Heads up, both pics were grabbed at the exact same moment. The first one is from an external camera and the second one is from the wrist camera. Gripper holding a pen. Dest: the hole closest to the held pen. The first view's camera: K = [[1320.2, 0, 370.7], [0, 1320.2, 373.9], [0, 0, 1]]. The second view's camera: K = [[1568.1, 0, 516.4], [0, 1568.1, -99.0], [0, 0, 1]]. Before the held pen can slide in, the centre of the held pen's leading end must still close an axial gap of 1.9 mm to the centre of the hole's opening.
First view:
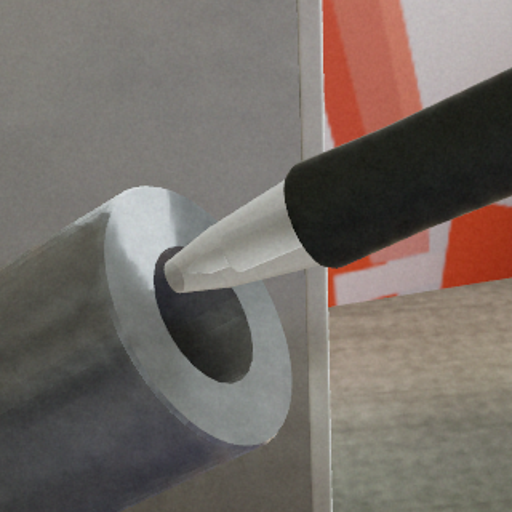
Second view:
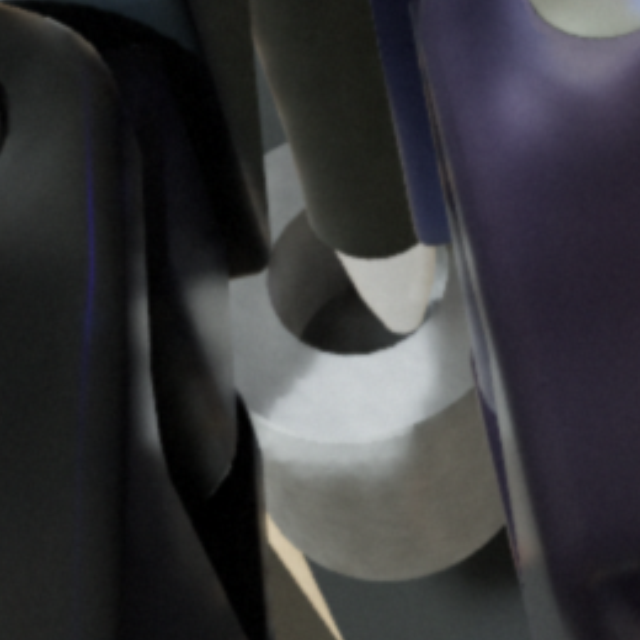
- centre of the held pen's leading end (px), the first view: (174,277)
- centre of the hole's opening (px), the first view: (205,314)
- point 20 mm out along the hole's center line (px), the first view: (350,236)
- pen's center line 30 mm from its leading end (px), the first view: (423,170)
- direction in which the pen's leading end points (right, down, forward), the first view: [-0.87, 0.32, 0.38]
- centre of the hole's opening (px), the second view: (357,269)
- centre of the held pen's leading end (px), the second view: (403,315)
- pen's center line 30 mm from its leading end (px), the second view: (356,105)
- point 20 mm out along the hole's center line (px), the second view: (331,156)
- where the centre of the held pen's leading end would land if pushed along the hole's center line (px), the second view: (405,324)
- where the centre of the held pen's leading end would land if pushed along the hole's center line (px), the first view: (160,284)
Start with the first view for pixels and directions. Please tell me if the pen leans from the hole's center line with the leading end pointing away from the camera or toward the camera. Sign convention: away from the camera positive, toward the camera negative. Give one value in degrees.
-3
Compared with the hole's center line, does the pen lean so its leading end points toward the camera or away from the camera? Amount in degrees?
toward, 3 degrees
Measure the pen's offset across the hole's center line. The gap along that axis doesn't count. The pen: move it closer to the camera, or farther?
Farther
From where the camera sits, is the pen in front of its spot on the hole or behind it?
in front
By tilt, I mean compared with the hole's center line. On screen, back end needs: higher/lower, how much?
Higher, 5°
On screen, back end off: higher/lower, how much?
Lower, 5°
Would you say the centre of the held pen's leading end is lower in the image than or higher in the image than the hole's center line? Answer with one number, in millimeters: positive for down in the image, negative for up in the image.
-5.1
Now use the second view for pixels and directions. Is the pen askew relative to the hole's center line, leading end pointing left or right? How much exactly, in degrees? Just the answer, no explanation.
right, 1 degree
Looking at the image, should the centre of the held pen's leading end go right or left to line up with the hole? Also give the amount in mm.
left, 3.2 mm
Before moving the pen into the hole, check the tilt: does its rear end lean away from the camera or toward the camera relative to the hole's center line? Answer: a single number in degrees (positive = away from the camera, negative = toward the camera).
6
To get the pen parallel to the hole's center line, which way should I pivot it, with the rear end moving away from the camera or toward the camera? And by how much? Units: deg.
toward, 6 degrees
